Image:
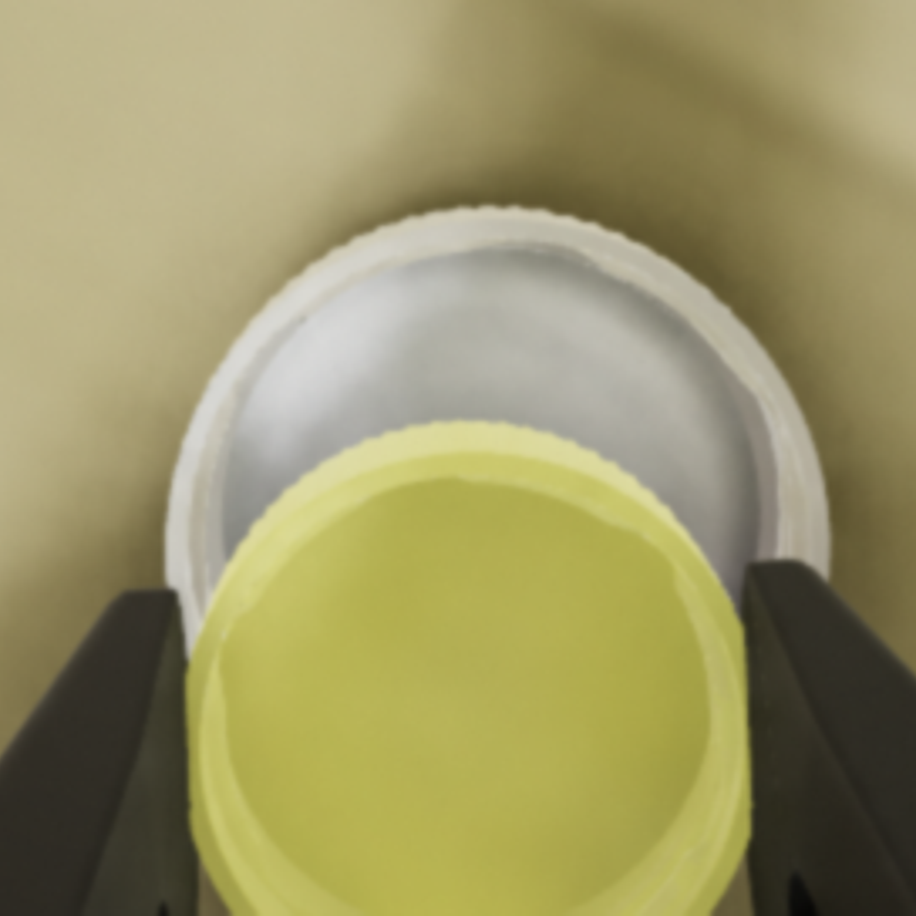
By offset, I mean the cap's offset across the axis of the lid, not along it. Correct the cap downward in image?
No
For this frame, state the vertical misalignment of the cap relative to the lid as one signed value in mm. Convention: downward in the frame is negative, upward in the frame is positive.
-5 mm
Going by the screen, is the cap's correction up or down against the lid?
The correction is up on the screen.
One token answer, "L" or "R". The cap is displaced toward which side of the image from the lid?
L
